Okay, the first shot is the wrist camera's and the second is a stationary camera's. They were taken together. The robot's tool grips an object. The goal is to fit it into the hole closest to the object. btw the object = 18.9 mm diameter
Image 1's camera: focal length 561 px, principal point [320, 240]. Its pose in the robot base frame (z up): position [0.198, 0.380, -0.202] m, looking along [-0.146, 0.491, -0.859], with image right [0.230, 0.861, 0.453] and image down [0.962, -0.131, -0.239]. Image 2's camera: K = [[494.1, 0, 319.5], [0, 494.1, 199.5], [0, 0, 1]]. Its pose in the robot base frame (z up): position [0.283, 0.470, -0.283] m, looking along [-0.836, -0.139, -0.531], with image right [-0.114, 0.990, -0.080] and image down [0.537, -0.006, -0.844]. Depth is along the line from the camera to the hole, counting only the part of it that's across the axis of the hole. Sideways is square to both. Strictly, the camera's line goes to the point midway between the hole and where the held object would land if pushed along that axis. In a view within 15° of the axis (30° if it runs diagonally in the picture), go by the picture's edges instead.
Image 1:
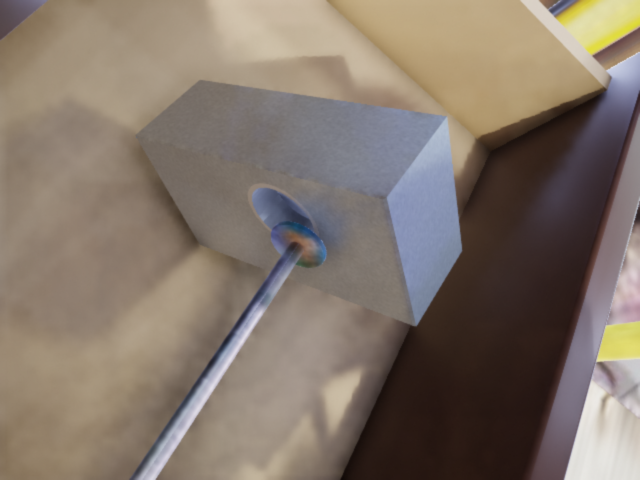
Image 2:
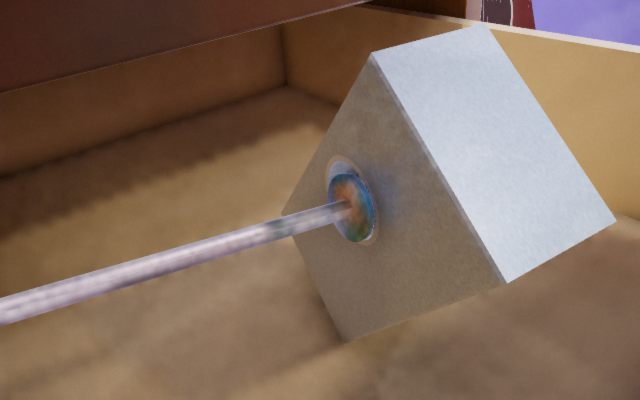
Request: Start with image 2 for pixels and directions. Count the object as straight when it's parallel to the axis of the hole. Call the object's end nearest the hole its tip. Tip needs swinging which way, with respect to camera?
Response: Toward the camera.

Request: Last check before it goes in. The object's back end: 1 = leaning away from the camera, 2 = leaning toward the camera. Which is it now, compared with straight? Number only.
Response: 2

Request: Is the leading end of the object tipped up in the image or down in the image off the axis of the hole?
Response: Down

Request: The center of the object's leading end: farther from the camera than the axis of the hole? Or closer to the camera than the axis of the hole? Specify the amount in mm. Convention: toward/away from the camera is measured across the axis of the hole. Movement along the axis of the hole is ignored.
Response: Closer, 9.8 mm

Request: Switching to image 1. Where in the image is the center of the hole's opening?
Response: [282, 216]

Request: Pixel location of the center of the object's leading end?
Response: [299, 243]

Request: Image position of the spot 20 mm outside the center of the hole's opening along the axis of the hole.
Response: [244, 261]

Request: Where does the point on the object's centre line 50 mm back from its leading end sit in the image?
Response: [211, 375]

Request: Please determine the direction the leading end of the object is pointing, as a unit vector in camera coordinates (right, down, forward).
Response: [0.44, -0.68, 0.58]

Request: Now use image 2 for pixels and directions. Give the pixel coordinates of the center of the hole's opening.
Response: [350, 201]

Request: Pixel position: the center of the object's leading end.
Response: [352, 206]

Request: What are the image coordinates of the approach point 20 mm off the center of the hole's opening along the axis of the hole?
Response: [290, 225]

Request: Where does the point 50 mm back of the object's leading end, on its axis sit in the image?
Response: [169, 261]

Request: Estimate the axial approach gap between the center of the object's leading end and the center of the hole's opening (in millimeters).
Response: 4.9 mm

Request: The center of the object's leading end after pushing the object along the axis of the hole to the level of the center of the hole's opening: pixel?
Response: [367, 200]

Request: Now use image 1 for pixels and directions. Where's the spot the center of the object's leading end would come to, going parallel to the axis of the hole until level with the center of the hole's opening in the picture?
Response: [308, 232]

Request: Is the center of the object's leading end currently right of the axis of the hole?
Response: Yes

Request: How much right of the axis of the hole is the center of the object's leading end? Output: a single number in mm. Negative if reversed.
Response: 9.4

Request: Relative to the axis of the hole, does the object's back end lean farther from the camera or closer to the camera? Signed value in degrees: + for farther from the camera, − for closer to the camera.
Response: -8

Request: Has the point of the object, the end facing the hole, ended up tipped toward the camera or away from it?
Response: Away from it
